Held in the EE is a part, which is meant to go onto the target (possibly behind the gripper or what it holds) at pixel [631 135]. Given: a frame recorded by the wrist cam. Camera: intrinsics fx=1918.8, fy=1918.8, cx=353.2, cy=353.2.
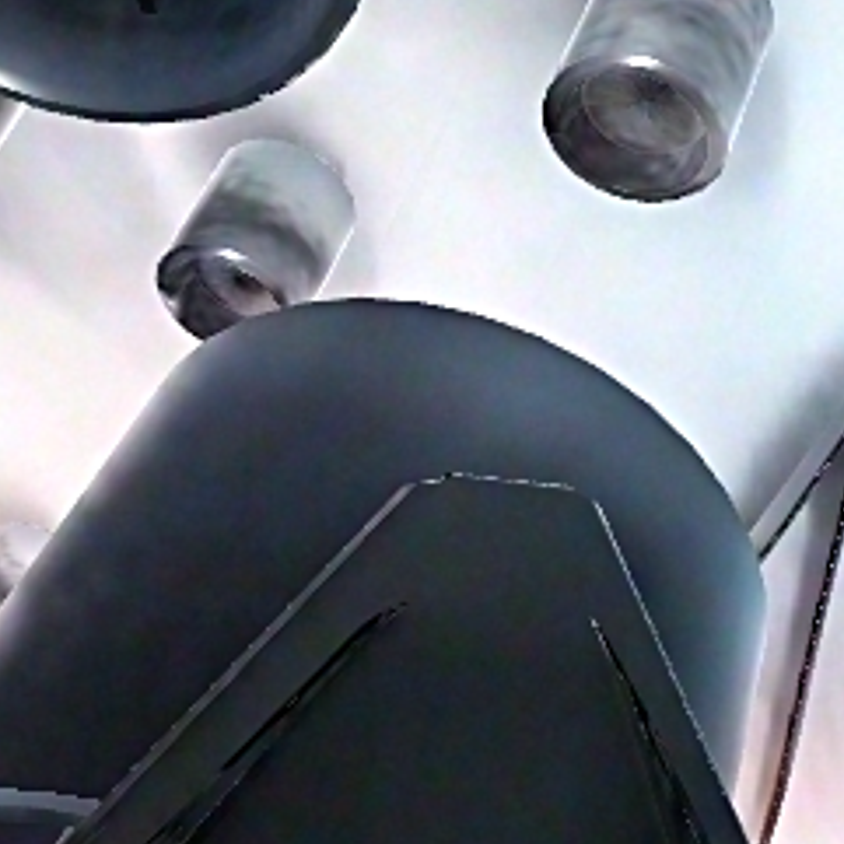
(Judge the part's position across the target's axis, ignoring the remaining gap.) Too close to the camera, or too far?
Too far.
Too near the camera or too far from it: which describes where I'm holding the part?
Too far from it.
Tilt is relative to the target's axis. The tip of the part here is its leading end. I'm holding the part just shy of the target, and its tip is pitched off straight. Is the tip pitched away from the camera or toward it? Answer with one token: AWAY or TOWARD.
AWAY
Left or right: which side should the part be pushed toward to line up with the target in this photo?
right
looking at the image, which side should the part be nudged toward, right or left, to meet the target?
right
